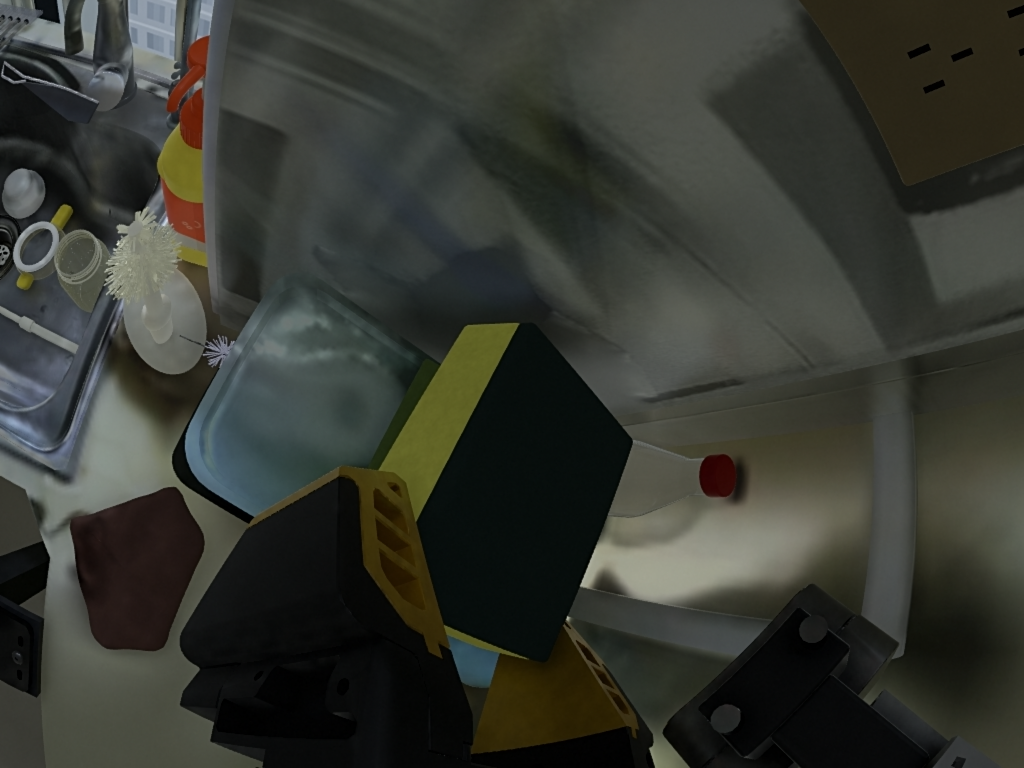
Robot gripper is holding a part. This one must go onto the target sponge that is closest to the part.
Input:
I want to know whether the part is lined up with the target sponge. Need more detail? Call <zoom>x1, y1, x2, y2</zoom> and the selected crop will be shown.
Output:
<zoom>150, 288, 630, 768</zoom>
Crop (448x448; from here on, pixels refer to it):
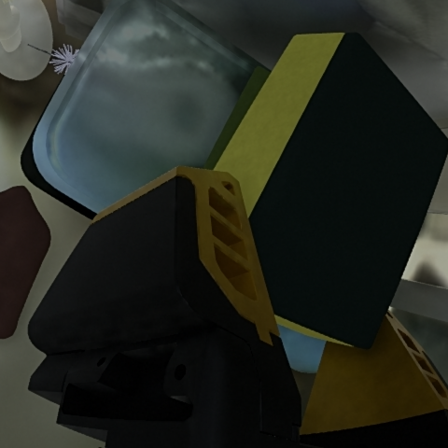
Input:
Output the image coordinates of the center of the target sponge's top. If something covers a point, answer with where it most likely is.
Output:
(279, 187)
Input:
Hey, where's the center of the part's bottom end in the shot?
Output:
(308, 190)
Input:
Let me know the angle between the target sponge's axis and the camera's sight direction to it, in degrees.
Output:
26
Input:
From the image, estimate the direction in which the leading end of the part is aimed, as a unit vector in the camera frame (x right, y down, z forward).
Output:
[-0.74, 0.13, 0.66]
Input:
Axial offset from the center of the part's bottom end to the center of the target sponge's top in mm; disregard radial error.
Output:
48.6 mm
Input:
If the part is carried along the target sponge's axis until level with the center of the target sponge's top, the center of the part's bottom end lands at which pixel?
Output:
(259, 186)
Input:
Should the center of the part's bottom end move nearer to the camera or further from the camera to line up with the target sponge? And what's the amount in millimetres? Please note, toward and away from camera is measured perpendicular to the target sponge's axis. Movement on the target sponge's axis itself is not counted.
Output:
11.0 mm further
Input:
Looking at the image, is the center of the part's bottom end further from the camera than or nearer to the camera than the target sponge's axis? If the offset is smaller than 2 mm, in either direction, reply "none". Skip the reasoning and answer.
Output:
Nearer
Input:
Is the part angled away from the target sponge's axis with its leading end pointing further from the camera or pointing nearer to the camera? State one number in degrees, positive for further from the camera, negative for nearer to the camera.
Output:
-14
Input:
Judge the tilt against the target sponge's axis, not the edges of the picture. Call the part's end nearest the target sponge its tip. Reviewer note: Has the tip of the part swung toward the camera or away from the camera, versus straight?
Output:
The tip has swung 14° toward the camera.
